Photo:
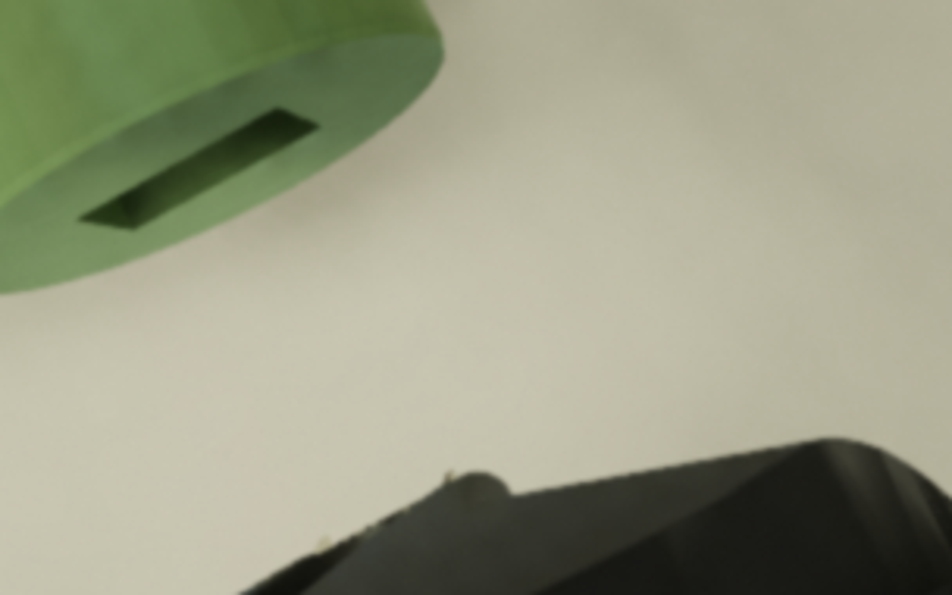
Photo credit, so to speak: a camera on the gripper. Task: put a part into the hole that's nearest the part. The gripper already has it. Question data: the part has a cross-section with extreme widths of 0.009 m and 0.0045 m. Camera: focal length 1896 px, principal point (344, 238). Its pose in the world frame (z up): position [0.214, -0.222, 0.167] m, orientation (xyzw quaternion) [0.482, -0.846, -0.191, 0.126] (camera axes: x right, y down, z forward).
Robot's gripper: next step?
Swing the part's tail end 3 degrees to the left and 11 degrees toward the viewer, pivoting on its leading end. Roll it 2 degrees anticlockwise, as seen from its tail end. Shift the part 4 mm away from the viewer. Then guide it straight in.
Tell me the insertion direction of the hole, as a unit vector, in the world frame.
[0.83, 0.00, -0.56]
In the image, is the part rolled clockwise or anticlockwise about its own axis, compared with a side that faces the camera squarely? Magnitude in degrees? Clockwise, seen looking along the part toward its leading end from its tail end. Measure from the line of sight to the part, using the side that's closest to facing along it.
Anticlockwise, 13 degrees
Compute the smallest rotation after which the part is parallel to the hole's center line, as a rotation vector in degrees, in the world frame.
[0, 11, 0]
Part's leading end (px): (382, 513)
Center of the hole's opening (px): (201, 172)
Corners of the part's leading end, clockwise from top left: (320, 538), (453, 469), (447, 487), (309, 558)
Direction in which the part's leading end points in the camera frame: [-0.48, -0.87, -0.02]
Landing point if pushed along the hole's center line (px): (208, 150)
